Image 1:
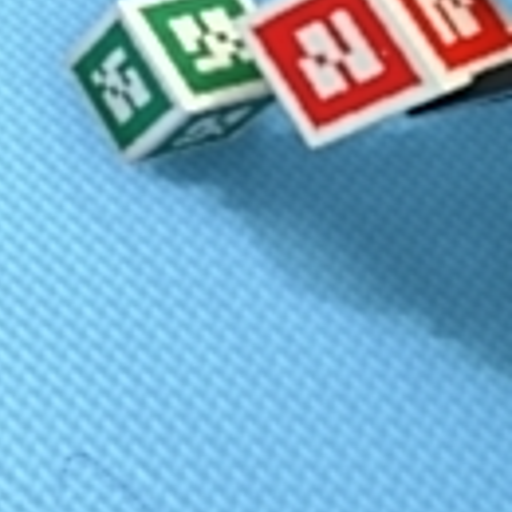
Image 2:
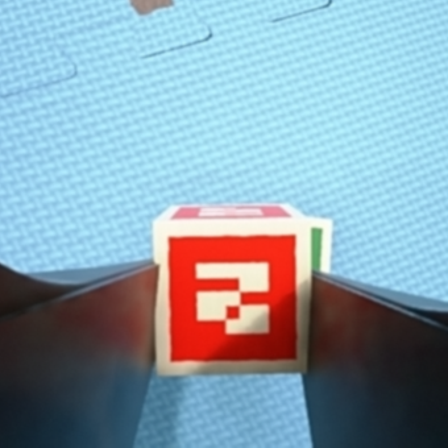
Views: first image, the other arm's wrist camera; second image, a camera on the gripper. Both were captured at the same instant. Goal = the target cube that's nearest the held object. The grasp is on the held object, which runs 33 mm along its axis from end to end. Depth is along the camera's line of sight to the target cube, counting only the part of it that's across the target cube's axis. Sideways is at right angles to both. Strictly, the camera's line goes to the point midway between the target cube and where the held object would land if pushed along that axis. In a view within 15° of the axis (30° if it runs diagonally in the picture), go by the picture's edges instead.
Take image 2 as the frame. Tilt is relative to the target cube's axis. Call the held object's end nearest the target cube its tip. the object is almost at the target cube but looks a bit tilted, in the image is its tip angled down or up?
its tip is angled up.

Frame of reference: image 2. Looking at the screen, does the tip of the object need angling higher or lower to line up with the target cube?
Lower

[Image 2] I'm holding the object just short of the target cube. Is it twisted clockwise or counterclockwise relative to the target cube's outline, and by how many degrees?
Counterclockwise, 8 degrees.

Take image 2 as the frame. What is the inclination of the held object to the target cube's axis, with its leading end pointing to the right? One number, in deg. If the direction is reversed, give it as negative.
9

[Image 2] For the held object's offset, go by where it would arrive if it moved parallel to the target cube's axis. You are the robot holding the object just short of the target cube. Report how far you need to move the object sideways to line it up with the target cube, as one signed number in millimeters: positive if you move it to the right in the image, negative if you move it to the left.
+20.5 mm

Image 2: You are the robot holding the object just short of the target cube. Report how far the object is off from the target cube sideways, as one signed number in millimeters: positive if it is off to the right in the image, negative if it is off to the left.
-20.5 mm

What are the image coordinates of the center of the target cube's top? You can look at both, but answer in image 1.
[211, 39]

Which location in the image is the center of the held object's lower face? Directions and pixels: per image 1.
[314, 67]

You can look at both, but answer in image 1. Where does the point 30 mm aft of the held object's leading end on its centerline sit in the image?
[435, 10]

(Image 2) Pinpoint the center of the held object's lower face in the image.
[230, 263]

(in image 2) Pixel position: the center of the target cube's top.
[281, 263]

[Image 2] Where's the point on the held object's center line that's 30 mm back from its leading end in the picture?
[232, 294]

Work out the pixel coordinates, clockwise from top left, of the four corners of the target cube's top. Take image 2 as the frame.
[237, 208], [332, 219], [327, 320], [227, 311]

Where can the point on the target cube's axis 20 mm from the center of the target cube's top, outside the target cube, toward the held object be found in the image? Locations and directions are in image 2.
[301, 263]

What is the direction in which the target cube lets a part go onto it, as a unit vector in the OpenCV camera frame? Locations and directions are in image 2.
[-0.16, 0.17, 0.97]

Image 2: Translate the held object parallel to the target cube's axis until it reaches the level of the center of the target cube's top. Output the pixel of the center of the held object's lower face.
[219, 264]

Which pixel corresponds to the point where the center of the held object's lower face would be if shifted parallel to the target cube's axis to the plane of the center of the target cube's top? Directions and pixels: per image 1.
[265, 108]
